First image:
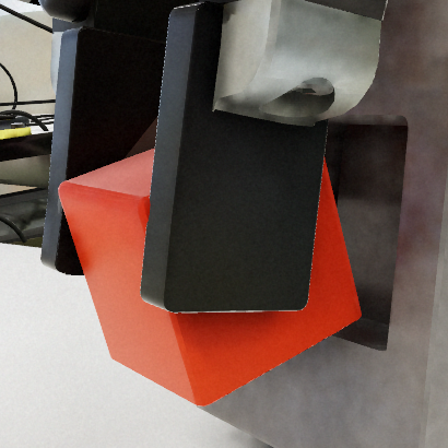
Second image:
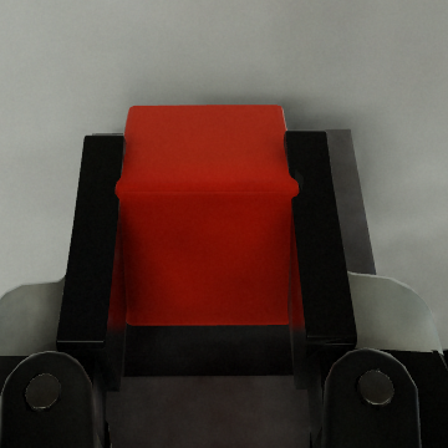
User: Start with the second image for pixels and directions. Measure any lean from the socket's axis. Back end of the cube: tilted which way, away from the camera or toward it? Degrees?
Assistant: Away from the camera, 23°
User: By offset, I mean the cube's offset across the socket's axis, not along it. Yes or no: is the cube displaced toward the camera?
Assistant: Yes
